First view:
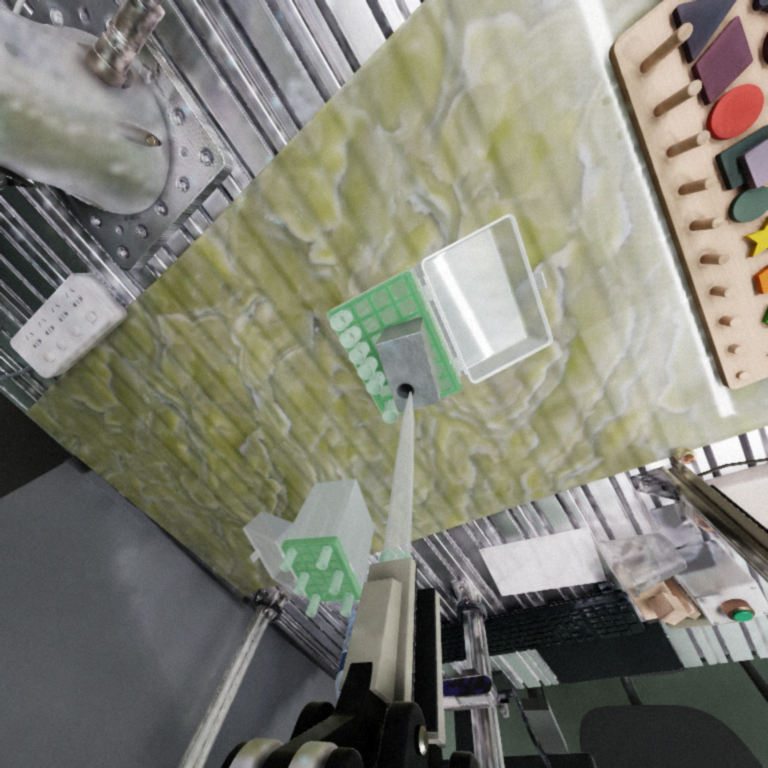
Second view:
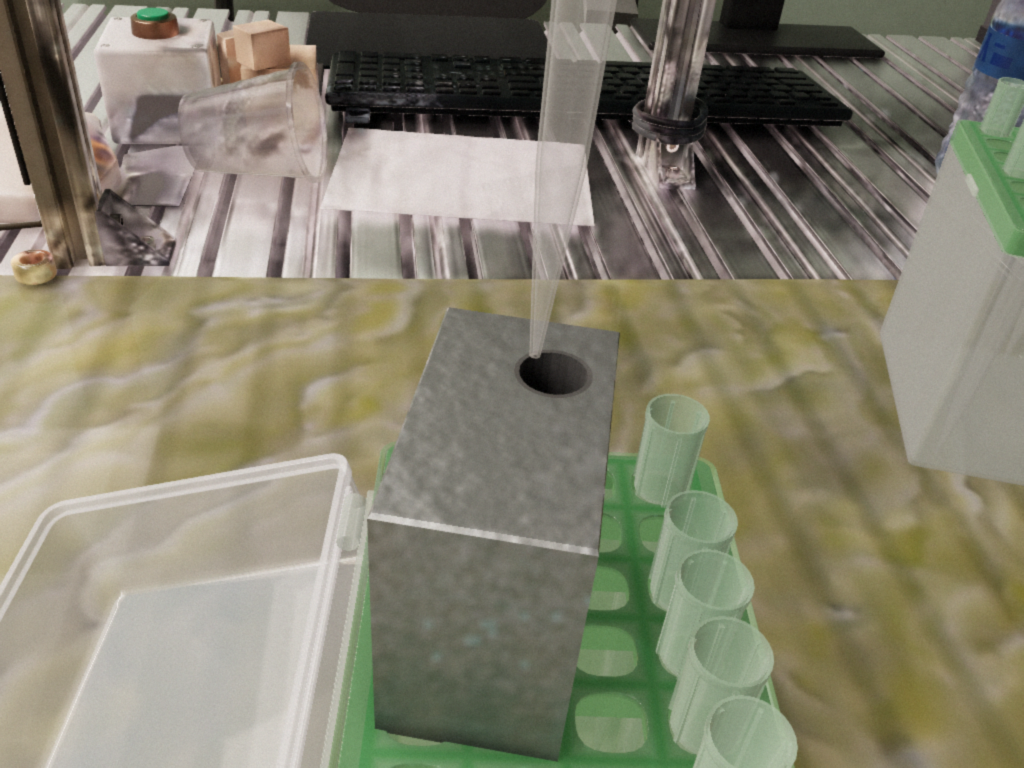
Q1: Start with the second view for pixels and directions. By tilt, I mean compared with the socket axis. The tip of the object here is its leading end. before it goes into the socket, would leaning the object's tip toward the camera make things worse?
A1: yes

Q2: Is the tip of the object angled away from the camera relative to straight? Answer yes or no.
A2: no

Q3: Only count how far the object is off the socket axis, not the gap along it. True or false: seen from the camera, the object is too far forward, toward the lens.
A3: False

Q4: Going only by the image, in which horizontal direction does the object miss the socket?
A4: Leftward

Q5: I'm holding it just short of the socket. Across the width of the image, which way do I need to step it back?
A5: To the right.

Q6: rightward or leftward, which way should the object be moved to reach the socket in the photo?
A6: rightward
